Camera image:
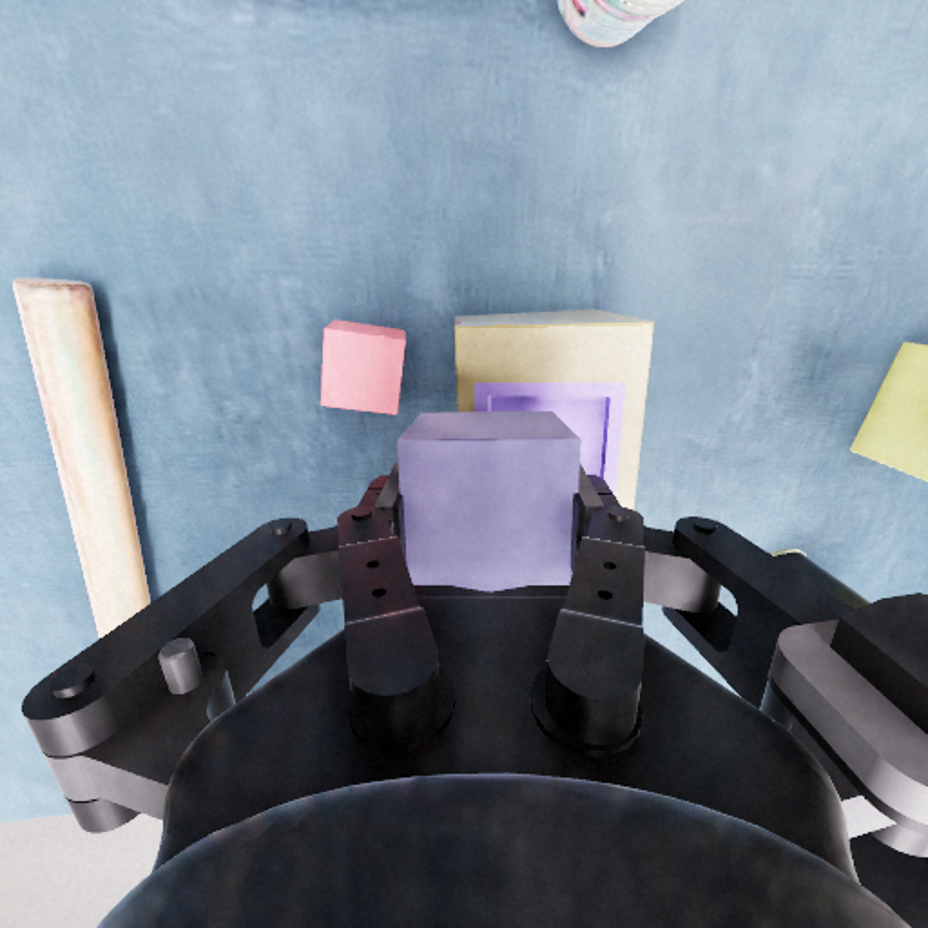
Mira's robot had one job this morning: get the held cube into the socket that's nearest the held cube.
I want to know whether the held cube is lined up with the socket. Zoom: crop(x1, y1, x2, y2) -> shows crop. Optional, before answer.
crop(320, 250, 750, 680)
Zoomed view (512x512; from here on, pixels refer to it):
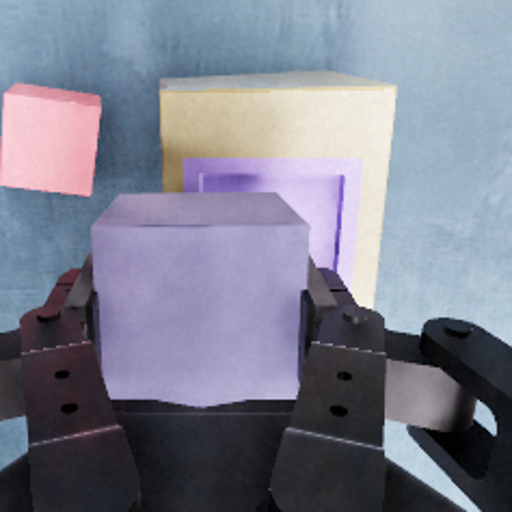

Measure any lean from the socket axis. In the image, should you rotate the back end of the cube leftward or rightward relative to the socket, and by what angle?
Leftward, 7°

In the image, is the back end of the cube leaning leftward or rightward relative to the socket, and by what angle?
Rightward, 7°

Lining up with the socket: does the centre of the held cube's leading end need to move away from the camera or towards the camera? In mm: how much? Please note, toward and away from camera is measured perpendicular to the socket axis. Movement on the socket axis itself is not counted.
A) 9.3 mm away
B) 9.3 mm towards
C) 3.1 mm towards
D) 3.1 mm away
C

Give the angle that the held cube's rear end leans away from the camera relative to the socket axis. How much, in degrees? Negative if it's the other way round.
-7
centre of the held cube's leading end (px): (198,268)
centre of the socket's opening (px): (268,242)
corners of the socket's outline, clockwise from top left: (198,173), (345,174), (334,307), (200,301)
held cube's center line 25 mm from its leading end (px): (198,293)
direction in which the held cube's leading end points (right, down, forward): [0.04, -0.26, 0.97]
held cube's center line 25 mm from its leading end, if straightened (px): (187,301)
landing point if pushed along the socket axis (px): (207,240)
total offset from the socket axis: 22.5 mm
